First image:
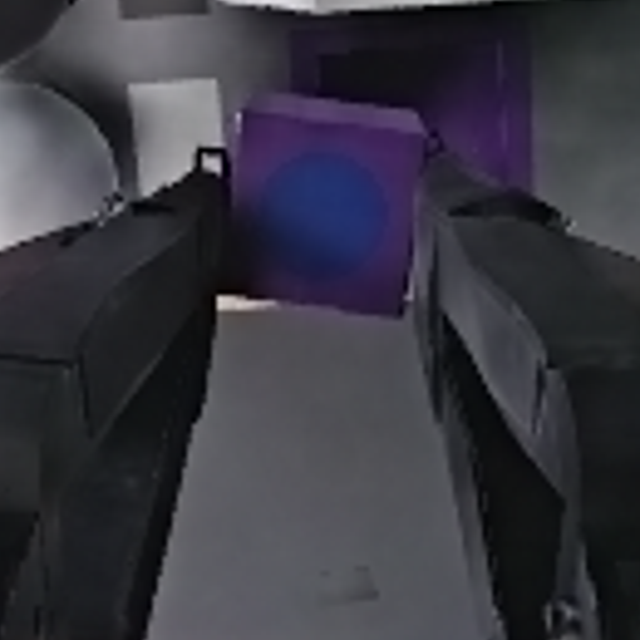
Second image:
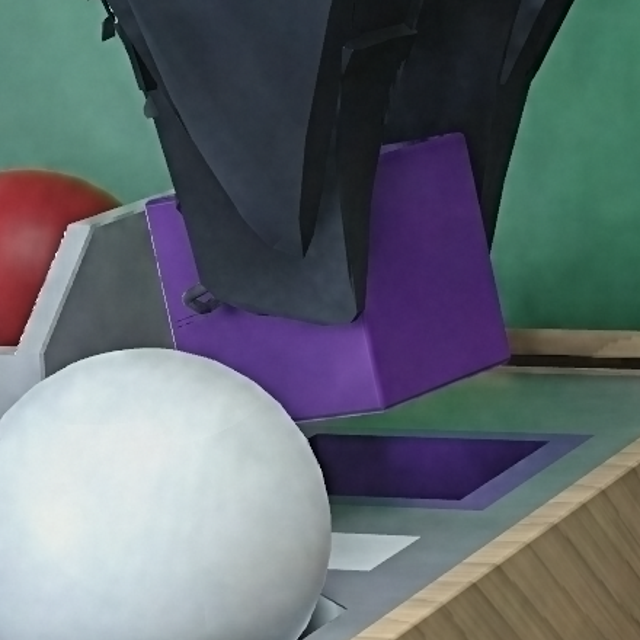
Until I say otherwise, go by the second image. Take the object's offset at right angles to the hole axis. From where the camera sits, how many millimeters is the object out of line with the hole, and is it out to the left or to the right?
2.5 mm, to the left
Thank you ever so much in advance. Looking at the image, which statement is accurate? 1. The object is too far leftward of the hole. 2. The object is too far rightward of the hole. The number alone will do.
1
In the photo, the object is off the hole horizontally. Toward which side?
The left side
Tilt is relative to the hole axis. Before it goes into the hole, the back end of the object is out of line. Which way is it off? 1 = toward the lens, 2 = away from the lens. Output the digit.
2
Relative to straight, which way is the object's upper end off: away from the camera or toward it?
Its upper end is off away from the camera.
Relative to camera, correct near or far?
Far
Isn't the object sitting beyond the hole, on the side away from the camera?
No
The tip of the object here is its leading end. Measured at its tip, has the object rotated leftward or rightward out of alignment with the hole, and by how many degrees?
Rightward, 9°
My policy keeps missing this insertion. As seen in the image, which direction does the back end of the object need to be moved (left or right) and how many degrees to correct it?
Right, 9 degrees
